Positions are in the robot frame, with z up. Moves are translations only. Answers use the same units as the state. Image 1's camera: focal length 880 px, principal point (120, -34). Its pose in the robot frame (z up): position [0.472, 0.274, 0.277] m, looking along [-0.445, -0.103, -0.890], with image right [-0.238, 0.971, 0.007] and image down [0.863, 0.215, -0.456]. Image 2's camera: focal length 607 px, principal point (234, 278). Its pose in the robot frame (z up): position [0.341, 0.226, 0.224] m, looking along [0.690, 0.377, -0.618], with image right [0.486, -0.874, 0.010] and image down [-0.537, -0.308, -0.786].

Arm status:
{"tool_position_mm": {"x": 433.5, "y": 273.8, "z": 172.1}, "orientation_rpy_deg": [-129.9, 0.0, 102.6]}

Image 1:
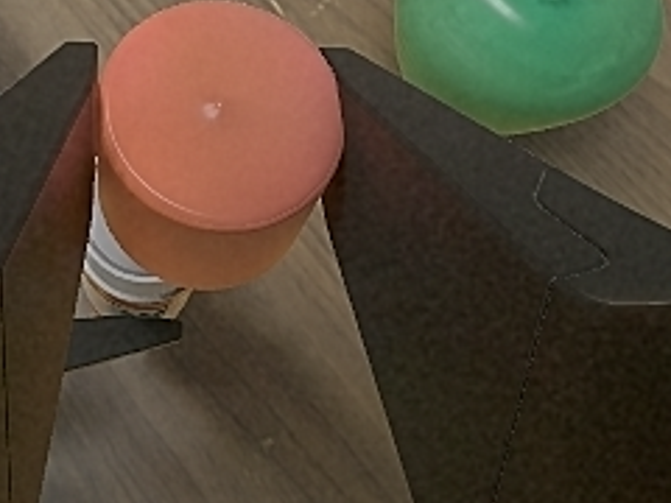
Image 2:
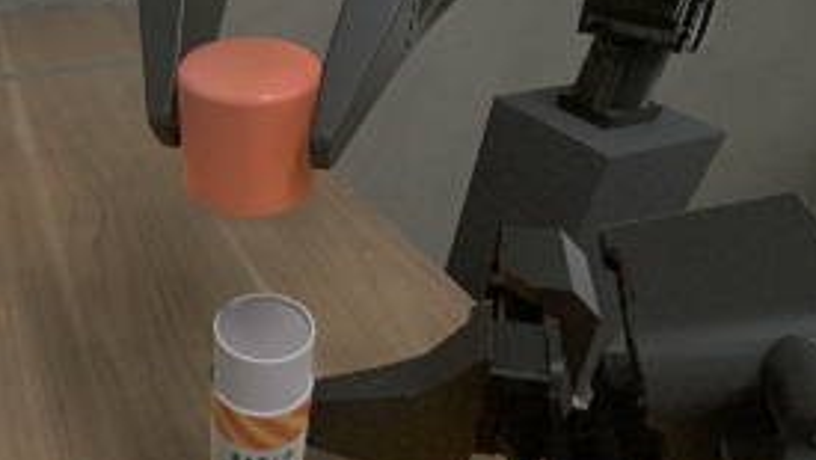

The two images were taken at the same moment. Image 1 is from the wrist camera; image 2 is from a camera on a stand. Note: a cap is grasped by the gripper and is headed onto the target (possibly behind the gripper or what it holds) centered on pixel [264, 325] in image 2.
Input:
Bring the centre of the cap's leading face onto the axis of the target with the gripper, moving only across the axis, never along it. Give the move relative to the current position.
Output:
{"x": -3.0, "y": -6.8, "z": 0.0}
